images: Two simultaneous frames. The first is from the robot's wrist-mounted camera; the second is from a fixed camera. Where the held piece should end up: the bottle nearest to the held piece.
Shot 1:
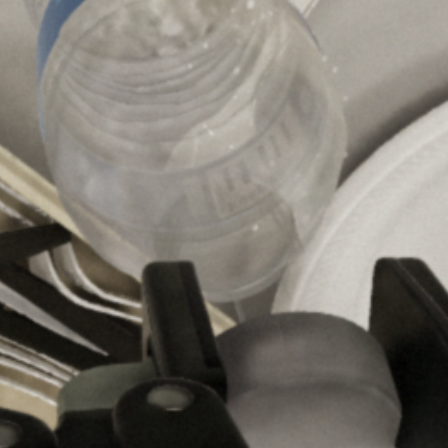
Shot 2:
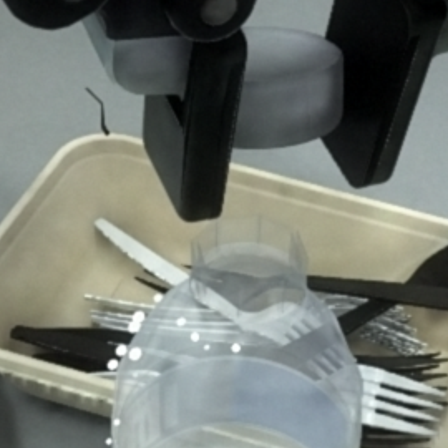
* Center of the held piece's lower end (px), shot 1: [281, 377]
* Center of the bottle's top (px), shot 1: [233, 269]
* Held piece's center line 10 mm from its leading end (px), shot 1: [294, 434]
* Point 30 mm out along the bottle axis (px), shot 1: [267, 377]
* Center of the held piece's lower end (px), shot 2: [259, 118]
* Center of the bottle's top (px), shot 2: [251, 249]
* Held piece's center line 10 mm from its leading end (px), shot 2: [256, 62]
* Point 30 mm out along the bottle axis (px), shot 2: [260, 124]
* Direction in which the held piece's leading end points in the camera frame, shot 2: [0.00, 0.80, 0.60]
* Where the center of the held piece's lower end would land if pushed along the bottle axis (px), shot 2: [249, 257]
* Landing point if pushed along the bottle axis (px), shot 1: [242, 257]
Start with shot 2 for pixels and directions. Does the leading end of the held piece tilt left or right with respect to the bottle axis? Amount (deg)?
Right, 6.3°
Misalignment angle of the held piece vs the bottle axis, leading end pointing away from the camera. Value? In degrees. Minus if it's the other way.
-12.4
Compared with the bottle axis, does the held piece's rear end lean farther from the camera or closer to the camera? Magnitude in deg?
Farther, 12.4°
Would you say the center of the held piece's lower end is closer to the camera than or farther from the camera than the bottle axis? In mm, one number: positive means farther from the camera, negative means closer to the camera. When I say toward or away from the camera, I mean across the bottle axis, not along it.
-2.6
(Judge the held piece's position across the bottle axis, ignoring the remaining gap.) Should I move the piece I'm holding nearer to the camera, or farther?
I should move it farther.
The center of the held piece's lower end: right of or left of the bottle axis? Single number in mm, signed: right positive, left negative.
-0.3
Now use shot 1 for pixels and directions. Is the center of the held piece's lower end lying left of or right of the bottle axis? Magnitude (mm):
Right, 2.1 mm
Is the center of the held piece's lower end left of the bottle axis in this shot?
No
